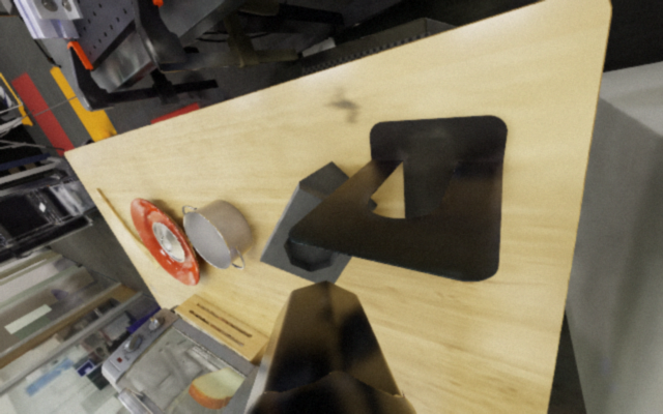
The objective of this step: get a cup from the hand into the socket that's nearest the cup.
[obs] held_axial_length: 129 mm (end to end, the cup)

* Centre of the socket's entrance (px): x=313, y=247
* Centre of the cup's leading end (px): x=321, y=320
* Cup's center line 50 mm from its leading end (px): x=324, y=391
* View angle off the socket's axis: 30.2°
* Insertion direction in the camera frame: [-0.10, -0.36, 0.93]
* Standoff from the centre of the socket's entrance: 106 mm
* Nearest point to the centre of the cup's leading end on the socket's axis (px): x=319, y=331
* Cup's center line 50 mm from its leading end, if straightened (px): x=328, y=406
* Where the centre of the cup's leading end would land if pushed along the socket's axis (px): x=314, y=239
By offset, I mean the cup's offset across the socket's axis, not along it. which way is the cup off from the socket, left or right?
right
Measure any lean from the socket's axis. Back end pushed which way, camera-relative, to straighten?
Away from the camera.
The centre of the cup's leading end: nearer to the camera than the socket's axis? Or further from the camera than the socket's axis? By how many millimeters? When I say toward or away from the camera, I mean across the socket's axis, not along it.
Nearer, 9 mm
